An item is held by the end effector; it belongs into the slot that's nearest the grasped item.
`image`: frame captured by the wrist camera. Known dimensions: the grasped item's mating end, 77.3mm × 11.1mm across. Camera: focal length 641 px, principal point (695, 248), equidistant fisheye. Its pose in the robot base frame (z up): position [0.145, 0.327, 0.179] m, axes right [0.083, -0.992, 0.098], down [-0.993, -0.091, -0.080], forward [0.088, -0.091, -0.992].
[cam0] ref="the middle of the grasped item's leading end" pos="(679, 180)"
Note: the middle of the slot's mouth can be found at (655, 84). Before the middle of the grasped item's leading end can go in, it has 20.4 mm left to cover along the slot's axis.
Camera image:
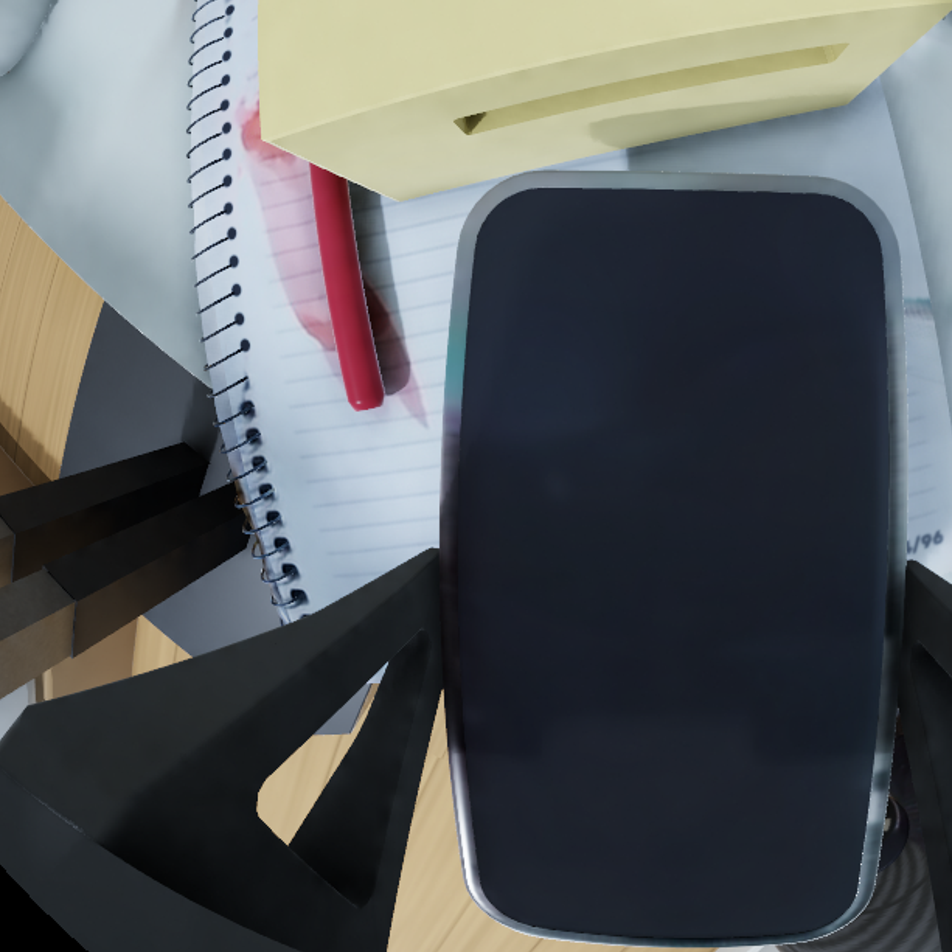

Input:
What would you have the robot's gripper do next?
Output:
Swing the item's back end 13.6° right and 13.1° away from the camera, pivoting on its leading end. Twist it 3.4° clockwise, as seen from its back end. Move the item 0.46 cm away from the camera. Then push it straight in.
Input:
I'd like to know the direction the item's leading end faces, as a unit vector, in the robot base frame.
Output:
[0.98, 0.05, -0.19]
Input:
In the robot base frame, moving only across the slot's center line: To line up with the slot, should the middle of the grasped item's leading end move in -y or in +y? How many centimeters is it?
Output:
0.02 cm -y
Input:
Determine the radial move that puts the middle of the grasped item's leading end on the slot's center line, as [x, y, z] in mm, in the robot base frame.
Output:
[0.1, -0.2, -4.6]
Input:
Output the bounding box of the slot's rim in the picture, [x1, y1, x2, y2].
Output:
[451, 42, 851, 136]
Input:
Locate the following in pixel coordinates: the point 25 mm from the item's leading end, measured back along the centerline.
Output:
(676, 318)
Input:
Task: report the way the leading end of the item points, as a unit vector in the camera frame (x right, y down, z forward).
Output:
[0.02, -0.96, 0.27]
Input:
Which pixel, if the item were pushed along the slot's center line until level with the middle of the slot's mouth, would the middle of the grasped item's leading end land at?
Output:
(655, 76)
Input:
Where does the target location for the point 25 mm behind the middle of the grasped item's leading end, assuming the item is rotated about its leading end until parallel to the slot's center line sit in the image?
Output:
(711, 316)
